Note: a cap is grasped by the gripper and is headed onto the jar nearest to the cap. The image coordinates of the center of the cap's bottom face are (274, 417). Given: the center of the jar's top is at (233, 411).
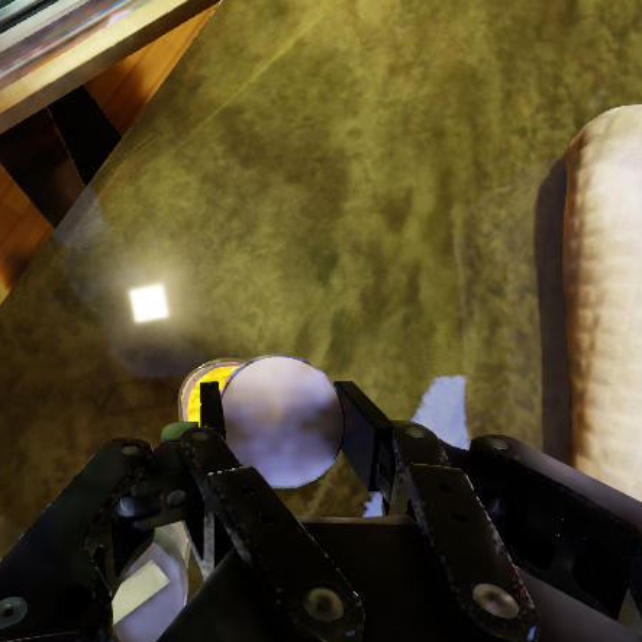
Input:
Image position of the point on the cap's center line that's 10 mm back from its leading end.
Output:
(278, 418)

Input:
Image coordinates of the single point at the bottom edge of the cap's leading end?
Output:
(276, 482)

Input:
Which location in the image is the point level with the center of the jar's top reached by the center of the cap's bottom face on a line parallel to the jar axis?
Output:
(273, 417)

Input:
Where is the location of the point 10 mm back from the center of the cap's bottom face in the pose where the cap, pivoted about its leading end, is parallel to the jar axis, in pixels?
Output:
(280, 418)

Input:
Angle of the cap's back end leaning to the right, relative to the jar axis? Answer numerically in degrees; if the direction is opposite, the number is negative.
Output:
-3.1

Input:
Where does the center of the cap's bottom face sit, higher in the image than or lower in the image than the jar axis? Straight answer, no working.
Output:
Lower

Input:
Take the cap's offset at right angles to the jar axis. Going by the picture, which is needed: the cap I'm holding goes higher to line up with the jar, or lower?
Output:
higher
